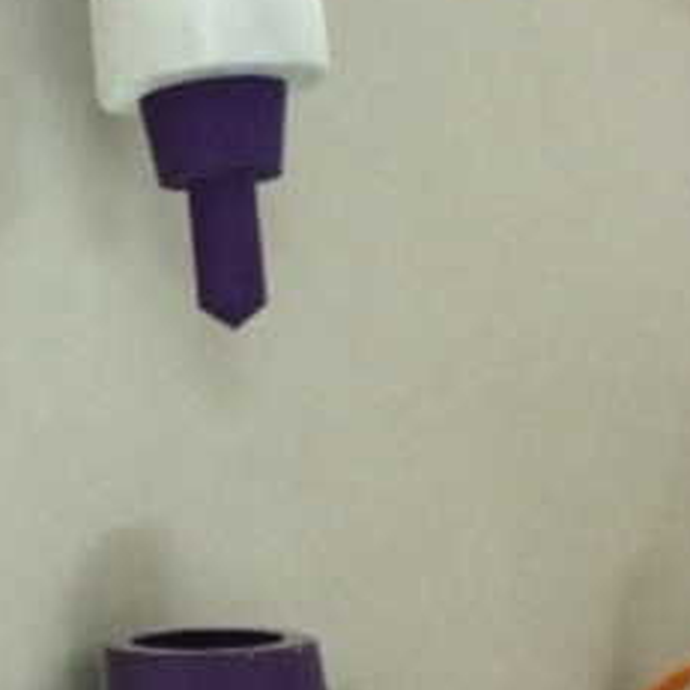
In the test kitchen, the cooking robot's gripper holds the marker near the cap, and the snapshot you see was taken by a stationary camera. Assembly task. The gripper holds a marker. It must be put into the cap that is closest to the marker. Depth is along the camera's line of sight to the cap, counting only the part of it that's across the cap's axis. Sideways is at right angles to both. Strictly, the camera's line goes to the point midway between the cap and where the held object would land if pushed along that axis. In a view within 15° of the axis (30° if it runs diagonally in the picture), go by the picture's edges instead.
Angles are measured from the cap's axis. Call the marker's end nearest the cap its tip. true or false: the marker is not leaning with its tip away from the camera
true

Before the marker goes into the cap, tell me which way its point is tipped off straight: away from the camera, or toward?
Toward

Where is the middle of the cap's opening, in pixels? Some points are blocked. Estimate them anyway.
[206, 639]

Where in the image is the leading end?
[235, 331]

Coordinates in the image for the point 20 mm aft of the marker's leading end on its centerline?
[210, 81]

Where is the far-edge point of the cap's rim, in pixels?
[206, 629]

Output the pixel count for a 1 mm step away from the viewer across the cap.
1.8

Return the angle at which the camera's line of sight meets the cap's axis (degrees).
82.0°

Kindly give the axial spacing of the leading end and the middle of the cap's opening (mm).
23.6 mm

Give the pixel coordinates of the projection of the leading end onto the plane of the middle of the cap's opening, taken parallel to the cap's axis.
[273, 639]
